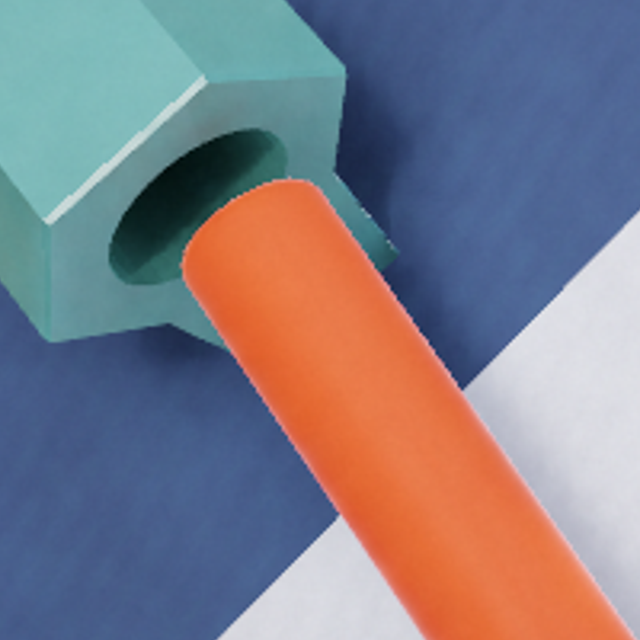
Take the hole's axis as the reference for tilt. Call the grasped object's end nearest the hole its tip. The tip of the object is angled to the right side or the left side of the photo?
It is angled to the right side.
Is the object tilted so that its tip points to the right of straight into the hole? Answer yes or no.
yes
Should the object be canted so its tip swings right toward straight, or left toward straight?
Left
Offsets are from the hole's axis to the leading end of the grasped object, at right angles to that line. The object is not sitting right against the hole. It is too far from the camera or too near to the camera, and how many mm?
Too near to the camera, by 4 mm.
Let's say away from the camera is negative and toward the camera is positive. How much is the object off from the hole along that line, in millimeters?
+4 mm
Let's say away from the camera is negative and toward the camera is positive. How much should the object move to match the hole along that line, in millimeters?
-4 mm
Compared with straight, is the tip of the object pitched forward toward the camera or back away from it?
The tip is pitched forward toward the camera.
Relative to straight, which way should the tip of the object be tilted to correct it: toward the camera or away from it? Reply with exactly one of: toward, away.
away
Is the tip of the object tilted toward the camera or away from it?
toward
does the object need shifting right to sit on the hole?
no
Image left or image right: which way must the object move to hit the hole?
Image left
